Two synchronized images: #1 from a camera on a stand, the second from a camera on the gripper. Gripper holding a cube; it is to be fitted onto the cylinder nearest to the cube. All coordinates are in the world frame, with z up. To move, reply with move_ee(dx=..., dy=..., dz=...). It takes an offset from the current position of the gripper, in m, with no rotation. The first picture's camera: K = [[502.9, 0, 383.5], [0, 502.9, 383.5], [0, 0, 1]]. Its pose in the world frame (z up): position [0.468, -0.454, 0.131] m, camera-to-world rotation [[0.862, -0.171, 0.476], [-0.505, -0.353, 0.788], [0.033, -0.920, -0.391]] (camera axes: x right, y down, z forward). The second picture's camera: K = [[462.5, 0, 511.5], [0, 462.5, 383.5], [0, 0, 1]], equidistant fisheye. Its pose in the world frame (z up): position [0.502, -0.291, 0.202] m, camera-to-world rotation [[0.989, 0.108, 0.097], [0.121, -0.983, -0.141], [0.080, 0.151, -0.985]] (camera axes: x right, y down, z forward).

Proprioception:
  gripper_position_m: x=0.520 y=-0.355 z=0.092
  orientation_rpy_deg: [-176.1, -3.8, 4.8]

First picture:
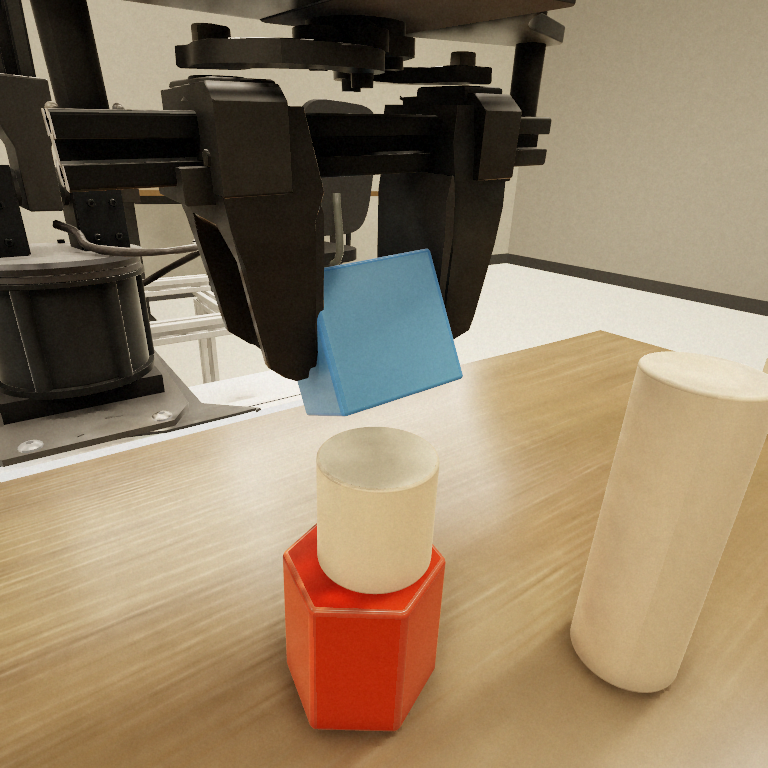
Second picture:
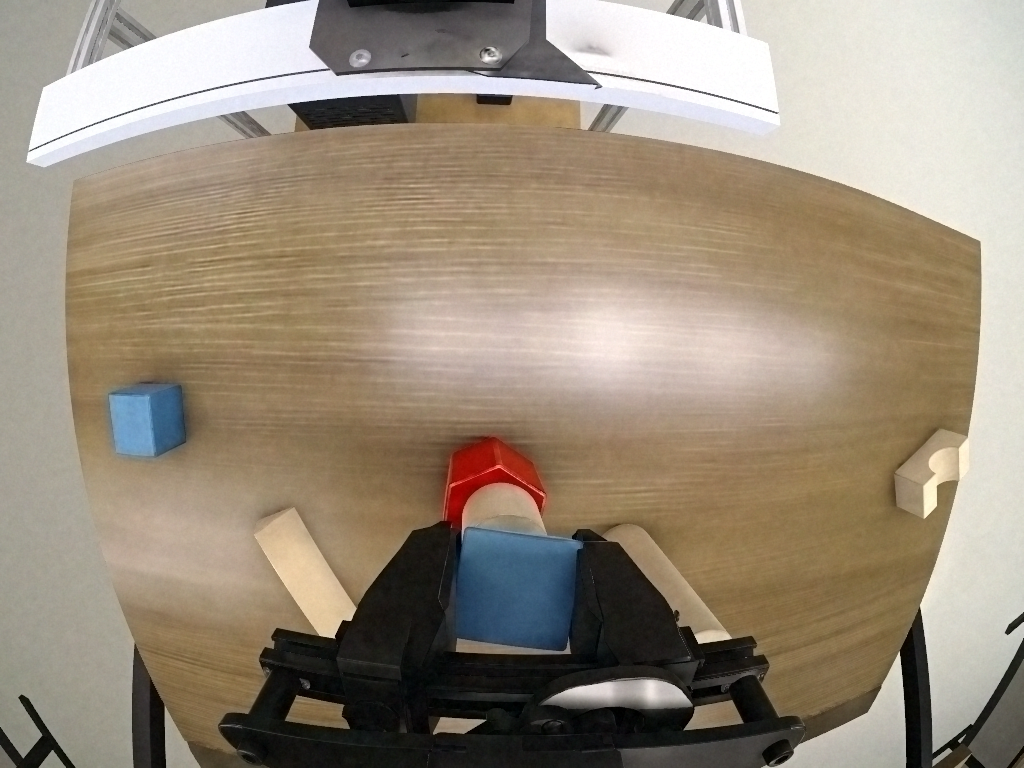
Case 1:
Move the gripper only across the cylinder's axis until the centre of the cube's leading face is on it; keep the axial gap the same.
move_ee(dx=0.000, dy=0.000, dz=0.000)
